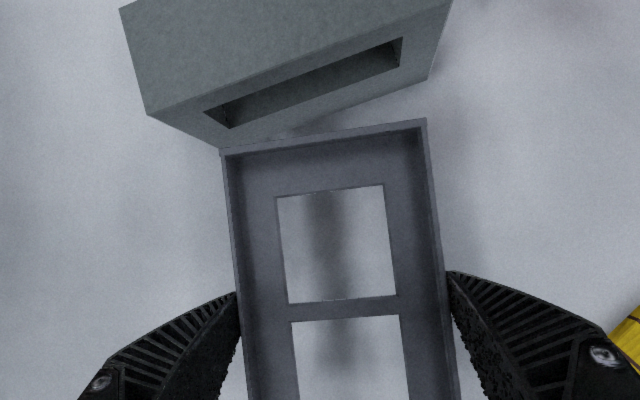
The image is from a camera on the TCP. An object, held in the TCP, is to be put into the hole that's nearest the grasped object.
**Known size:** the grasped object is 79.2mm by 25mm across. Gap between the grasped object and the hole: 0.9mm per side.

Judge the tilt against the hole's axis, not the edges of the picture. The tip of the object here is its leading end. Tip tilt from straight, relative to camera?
4° toward the camera.
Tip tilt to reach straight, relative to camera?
4° away from the camera.
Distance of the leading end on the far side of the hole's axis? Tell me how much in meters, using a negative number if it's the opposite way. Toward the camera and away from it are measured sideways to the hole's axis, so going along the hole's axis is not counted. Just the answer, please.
-0.0001
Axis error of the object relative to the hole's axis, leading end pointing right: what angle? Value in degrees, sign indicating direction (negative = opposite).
11
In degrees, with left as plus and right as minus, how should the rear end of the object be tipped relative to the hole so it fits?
-11°
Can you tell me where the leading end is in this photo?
(322, 139)
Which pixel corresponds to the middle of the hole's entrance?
(305, 88)
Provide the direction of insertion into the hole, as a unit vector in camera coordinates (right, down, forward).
[-0.30, -0.95, 0.11]
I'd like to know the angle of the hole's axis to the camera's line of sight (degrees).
67°
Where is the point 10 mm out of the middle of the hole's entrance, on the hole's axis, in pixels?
(312, 110)
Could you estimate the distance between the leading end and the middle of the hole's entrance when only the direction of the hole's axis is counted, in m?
0.0227 m
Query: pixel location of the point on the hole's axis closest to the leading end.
(322, 139)
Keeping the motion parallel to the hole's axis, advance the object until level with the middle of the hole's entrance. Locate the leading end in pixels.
(306, 87)
